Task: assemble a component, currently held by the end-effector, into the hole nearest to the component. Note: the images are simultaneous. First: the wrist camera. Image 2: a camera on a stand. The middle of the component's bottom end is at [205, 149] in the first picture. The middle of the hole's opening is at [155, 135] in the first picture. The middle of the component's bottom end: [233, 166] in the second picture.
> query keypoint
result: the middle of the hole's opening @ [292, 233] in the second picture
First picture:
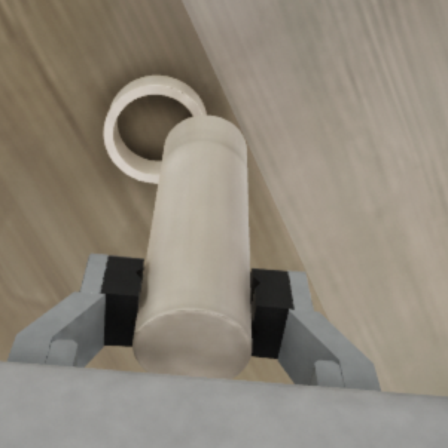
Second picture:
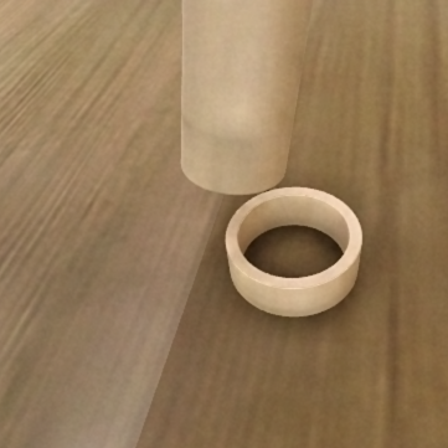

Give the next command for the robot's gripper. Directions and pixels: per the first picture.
Swing the component's rear end 12.2° towards the camera, pivoting on its leading end. Shift the component 18.7 mm left and 3.5 mm away from the camera. Then guide it straight in.
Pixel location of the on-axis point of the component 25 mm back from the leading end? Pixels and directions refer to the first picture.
[203, 191]
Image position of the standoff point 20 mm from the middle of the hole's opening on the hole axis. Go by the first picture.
[152, 155]
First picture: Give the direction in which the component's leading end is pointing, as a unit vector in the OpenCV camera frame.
[0.03, -0.56, 0.83]
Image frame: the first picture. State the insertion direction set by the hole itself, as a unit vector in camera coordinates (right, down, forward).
[0.00, -0.38, 0.93]
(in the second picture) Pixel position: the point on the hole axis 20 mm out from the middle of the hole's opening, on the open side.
[292, 183]
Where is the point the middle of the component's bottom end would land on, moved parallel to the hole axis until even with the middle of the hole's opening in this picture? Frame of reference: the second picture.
[239, 212]
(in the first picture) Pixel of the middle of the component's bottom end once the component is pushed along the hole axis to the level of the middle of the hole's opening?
[205, 131]
